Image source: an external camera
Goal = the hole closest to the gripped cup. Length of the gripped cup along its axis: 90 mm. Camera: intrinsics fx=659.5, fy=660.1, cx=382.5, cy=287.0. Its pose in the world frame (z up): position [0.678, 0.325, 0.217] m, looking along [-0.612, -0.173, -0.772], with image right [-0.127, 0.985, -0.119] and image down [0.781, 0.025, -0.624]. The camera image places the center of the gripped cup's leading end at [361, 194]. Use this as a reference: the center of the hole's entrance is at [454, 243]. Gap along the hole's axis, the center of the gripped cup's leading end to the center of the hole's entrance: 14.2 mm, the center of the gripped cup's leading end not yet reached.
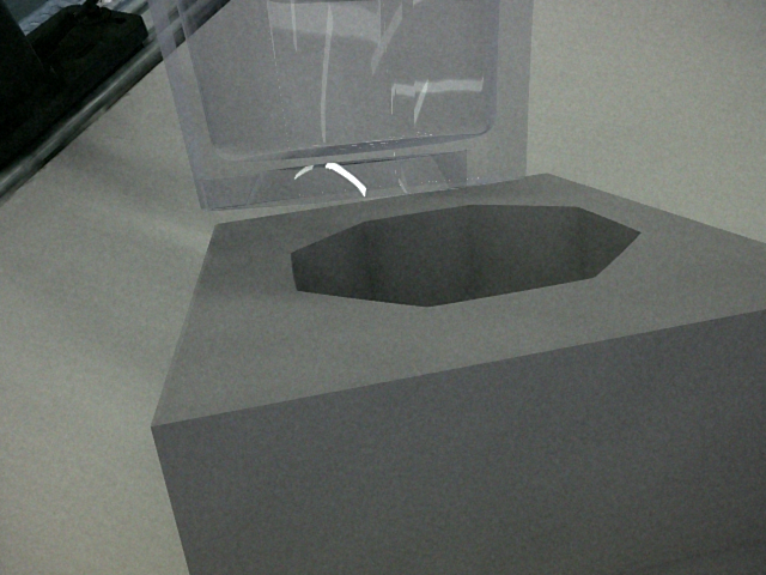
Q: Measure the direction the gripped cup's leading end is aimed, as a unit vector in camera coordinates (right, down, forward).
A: [0.10, 0.98, 0.17]
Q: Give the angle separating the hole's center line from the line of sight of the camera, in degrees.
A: 75 degrees
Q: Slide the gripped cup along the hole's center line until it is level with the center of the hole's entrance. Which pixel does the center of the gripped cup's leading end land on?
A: [370, 260]
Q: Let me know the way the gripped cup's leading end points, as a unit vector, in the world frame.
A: [0.65, 0.09, -0.75]
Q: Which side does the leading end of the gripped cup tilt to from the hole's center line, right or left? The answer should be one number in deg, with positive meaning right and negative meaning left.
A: -1
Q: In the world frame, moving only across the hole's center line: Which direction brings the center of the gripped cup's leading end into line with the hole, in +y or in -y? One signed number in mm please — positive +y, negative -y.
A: 17.2
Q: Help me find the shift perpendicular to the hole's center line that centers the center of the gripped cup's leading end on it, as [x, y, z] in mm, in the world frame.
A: [-8.1, 17.2, -3.3]
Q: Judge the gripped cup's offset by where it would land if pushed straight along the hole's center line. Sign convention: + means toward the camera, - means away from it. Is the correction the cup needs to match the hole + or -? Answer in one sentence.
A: The correction is -.
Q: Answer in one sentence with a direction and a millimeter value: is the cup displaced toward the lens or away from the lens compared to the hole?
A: It is displaced 5.8 mm toward the lens.
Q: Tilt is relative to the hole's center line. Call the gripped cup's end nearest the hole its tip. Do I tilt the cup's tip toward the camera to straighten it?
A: No.
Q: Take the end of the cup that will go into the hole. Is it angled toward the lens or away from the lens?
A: Toward the lens
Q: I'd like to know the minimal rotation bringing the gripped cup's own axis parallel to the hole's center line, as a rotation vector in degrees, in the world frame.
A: [-1, 9, 0]
